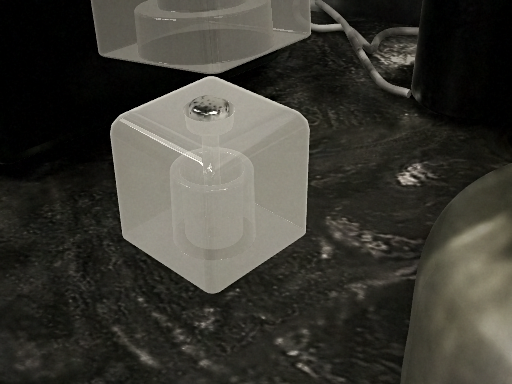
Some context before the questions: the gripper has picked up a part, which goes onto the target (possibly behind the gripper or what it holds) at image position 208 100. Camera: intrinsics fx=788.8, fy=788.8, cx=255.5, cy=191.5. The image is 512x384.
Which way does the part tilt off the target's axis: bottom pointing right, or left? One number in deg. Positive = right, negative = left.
+3
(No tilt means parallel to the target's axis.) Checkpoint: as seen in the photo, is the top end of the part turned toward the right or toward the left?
left
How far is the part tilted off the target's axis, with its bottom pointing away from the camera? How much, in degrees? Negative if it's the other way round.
-9
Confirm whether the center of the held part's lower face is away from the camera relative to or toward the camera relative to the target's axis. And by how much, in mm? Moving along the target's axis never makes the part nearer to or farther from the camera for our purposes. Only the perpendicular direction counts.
0 mm
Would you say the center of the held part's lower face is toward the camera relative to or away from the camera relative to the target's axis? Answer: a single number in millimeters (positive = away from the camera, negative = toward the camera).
0
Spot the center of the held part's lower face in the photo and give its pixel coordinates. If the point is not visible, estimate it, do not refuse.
[206, 45]
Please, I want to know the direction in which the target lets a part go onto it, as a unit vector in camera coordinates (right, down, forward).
[0.00, 0.83, 0.55]
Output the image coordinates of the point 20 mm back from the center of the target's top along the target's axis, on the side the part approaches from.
[206, 40]
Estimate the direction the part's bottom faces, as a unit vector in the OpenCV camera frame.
[0.06, 0.91, 0.42]
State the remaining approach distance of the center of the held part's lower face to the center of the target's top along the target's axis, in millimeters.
18 mm
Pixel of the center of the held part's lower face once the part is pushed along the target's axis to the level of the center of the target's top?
[208, 100]
